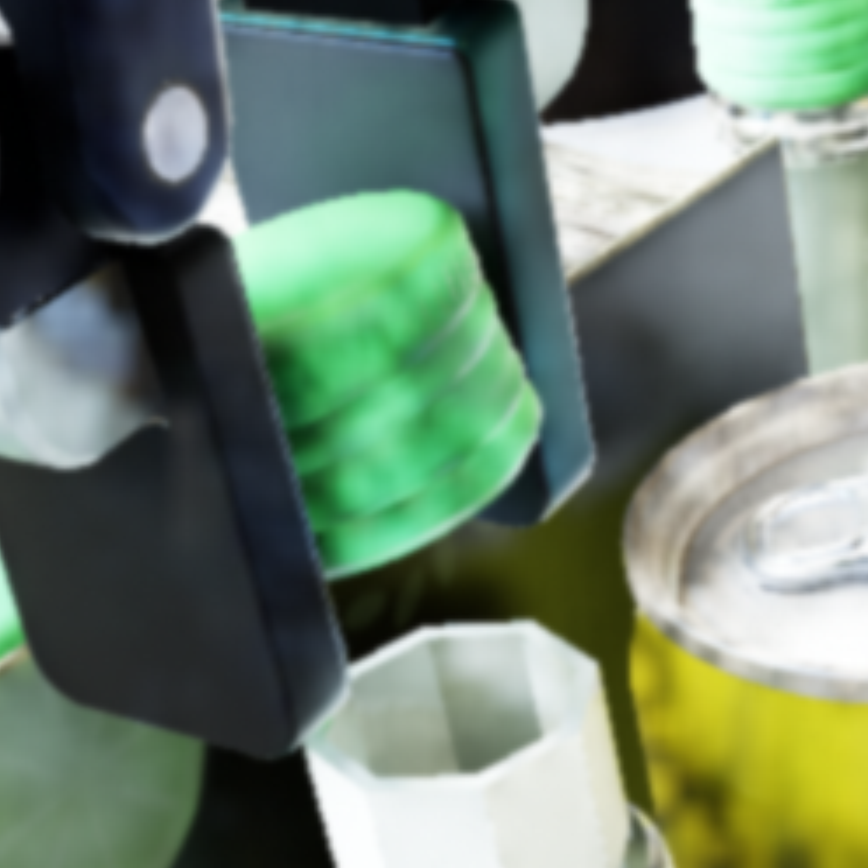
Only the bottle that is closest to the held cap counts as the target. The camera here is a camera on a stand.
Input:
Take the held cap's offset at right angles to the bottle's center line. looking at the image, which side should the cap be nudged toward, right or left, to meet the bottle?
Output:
right
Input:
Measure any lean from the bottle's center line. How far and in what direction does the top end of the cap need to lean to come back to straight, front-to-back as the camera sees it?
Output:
7.5° toward the camera
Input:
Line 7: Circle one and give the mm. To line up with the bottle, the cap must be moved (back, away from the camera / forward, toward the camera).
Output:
Forward, toward the camera, 6 mm
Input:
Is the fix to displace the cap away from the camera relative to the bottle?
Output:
No
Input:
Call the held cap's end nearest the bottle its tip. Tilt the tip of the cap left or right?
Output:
Left
